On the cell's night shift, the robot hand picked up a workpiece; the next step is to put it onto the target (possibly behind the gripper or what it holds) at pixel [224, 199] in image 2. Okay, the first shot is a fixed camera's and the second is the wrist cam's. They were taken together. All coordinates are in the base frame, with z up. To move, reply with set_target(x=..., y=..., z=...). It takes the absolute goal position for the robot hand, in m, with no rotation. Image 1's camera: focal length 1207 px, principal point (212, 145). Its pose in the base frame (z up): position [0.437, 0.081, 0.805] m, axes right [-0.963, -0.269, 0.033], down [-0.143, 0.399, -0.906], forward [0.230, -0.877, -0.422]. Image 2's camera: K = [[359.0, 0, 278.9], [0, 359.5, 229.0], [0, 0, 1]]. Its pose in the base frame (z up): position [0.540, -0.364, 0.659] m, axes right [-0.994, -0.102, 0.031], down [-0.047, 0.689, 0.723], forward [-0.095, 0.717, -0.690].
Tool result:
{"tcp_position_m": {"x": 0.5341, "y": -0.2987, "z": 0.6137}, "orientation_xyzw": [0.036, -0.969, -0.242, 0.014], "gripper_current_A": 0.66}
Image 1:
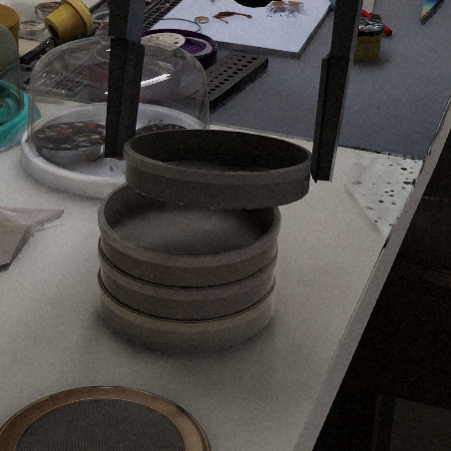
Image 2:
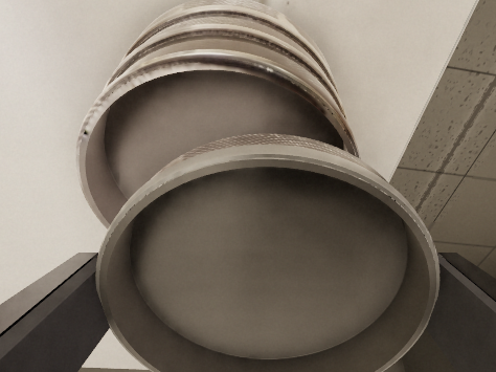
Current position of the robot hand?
{"x": 0.5341, "y": -0.2987, "z": 0.6137}
